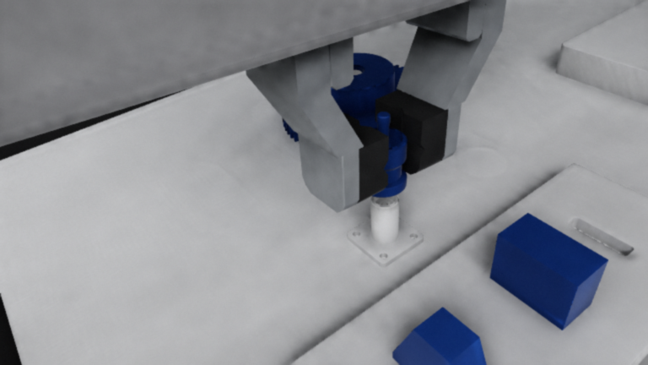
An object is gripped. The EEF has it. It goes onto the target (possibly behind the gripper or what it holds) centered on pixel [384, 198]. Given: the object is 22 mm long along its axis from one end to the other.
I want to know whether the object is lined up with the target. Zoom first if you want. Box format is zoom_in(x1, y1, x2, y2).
zoom_in(300, 90, 470, 260)
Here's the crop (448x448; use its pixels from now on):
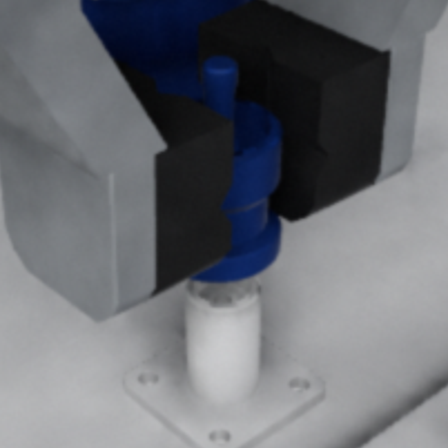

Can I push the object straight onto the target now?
No. Swing the object's top 3° to the near side, pivoting on its lower end. Move the object 0.8 mm right and 2.4 mm to the far side. Then push it straight on.
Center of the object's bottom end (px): (214, 246)
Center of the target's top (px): (222, 285)
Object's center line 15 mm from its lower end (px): (218, 122)
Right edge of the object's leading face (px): (280, 247)
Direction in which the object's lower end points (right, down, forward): [0.04, 0.81, 0.58]
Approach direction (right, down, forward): [0.08, 0.78, 0.62]
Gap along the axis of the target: 7.4 mm
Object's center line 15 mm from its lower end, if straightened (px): (213, 127)
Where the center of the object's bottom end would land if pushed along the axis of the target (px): (215, 299)
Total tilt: 4°
